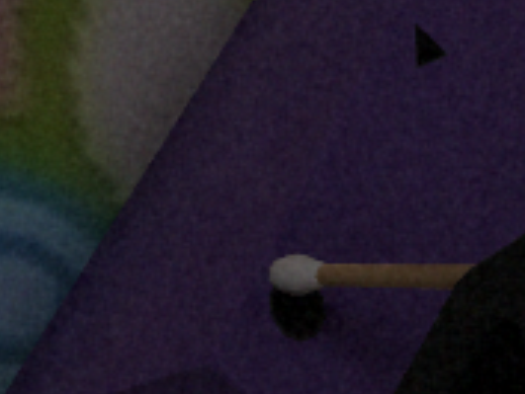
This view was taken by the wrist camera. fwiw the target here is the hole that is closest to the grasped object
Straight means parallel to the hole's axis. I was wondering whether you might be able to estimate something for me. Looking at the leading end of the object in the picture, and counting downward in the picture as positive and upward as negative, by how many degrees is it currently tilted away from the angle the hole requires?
-10°
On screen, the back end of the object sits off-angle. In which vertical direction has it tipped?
Down
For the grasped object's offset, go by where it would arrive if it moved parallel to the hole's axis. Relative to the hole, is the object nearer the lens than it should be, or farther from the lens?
Nearer
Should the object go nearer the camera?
No
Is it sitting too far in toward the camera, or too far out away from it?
Too far in toward the camera
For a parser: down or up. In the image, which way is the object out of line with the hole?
up
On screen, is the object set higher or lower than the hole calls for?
higher
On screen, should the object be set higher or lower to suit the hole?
lower
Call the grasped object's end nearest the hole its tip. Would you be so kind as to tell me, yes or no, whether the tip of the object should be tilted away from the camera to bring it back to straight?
No
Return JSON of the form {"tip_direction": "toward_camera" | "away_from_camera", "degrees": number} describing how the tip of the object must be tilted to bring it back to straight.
{"tip_direction": "toward_camera", "degrees": 9}
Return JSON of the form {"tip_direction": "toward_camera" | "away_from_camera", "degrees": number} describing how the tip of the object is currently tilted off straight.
{"tip_direction": "away_from_camera", "degrees": 9}
